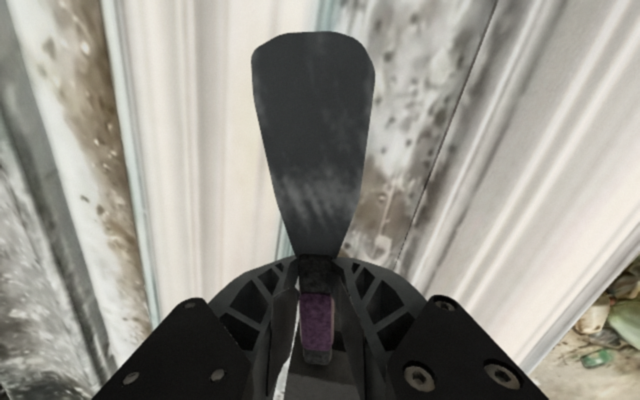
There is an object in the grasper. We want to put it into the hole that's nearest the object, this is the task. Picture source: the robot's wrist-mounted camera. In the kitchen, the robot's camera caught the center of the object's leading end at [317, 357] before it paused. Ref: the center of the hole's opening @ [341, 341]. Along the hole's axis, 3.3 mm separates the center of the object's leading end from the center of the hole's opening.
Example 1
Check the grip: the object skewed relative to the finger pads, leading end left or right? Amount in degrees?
1° right
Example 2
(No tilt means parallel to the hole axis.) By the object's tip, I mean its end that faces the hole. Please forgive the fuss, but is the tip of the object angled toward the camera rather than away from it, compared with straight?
No
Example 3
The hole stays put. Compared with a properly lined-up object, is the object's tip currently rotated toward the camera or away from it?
The tip is rotated 3° away from the camera.
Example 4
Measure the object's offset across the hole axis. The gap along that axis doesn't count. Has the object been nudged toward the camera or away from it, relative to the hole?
Toward it
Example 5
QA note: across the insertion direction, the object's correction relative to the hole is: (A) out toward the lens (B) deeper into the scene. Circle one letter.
B
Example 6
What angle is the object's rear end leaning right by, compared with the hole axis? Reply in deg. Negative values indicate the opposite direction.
-9
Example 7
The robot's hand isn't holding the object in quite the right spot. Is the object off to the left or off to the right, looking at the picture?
It's off to the left.
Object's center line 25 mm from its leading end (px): [317, 331]
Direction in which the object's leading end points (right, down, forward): [0.01, 0.92, 0.39]
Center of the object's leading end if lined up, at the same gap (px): [342, 338]
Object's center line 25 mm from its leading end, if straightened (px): [323, 330]
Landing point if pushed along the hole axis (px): [316, 360]
